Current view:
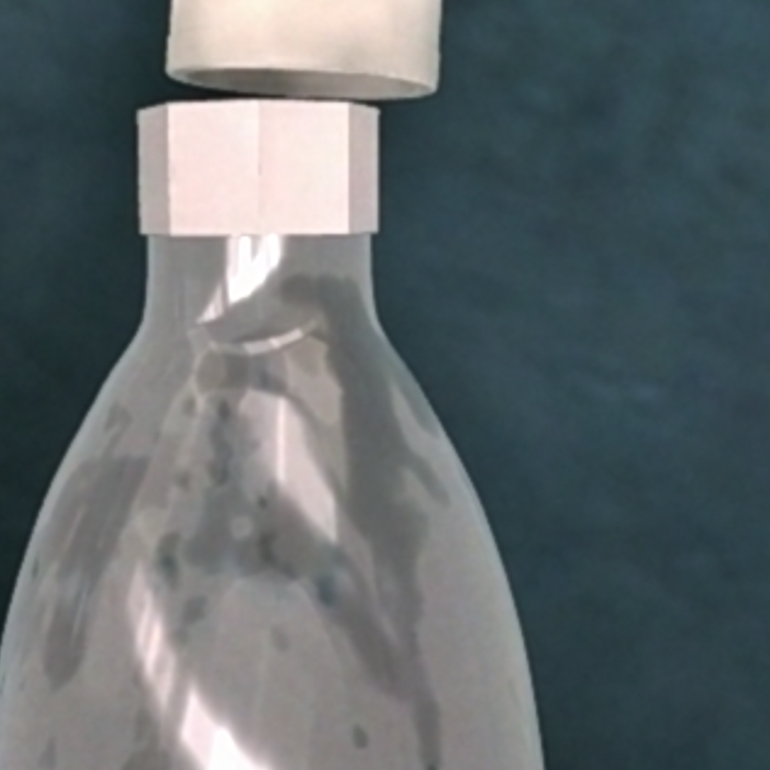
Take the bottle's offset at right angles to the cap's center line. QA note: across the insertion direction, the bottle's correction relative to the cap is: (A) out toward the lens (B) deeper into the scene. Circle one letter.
B
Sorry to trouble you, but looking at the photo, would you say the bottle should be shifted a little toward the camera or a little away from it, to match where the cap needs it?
away
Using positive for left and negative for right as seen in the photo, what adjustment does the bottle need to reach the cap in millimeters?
-4.8 mm
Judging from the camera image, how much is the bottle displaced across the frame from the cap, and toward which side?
4.8 mm toward the left
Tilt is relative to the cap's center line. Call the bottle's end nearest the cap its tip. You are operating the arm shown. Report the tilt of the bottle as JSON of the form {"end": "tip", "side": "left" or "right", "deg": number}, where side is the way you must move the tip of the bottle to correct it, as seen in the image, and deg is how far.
{"end": "tip", "side": "right", "deg": 4.0}
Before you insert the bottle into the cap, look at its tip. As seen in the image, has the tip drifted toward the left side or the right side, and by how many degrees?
The left side, 4.0 degrees
